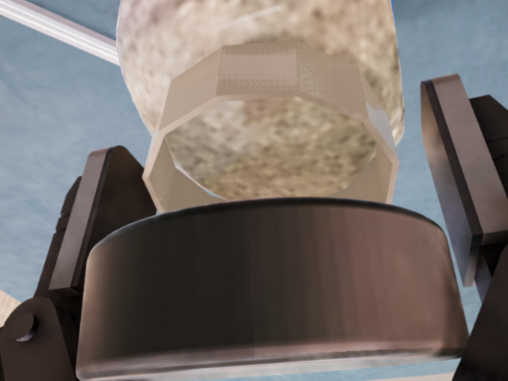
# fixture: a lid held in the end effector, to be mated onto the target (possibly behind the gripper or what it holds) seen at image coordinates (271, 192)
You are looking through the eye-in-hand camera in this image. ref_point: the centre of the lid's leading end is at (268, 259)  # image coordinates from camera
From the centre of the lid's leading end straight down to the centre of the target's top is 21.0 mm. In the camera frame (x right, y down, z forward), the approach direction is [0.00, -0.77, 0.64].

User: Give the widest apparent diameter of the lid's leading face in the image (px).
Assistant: 356 px

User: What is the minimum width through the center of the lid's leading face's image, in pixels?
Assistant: 98 px

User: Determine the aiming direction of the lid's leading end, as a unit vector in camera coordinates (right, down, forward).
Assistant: [-0.06, -0.92, 0.39]

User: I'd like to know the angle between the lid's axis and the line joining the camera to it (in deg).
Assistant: 75.2 degrees

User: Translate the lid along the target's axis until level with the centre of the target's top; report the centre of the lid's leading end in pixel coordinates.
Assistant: (269, 178)

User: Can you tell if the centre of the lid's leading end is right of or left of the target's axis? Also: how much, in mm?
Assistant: Left, 0.5 mm

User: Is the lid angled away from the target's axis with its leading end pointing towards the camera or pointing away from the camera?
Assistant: Towards

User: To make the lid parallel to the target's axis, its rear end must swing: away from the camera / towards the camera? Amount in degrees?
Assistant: Towards, 16.6 degrees

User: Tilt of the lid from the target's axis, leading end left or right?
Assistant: Left

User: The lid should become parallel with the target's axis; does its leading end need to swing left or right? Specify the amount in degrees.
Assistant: Right, 3.9 degrees

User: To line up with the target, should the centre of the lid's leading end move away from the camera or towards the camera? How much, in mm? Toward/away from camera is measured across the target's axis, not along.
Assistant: Away, 4.7 mm

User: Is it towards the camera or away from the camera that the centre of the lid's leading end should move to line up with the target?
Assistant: Away
